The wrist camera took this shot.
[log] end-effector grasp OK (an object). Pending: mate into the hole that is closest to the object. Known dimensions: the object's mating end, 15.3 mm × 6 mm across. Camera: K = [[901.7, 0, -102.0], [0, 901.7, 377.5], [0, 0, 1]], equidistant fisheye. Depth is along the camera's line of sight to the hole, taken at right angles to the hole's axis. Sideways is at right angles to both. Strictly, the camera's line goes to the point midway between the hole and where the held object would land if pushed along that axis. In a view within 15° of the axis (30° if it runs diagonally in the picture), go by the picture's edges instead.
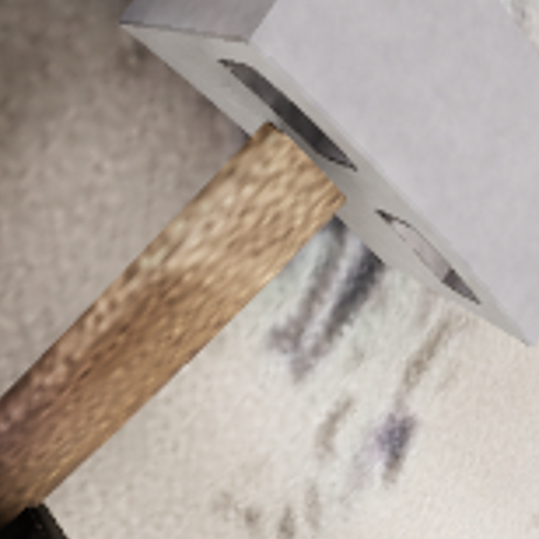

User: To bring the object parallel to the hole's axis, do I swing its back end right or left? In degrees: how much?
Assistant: right, 8 degrees
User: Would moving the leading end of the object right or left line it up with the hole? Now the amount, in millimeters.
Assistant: left, 5.0 mm
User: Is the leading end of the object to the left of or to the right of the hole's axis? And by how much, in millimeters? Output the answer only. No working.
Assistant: right, 5.0 mm
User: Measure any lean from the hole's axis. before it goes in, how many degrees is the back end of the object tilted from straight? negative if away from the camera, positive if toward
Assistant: -9°
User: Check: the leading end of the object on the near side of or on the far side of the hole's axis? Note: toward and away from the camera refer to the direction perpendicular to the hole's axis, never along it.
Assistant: far side
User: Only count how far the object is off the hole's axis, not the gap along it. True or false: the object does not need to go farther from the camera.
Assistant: True
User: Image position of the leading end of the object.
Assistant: (310, 160)
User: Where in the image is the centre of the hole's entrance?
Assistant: (291, 115)
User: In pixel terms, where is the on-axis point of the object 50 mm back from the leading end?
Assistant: (49, 426)
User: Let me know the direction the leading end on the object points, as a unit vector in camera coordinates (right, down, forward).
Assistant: [0.60, -0.67, -0.45]
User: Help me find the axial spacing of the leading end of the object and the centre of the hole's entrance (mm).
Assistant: 2.3 mm
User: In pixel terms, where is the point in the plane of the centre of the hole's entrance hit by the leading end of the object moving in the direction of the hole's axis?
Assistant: (320, 146)
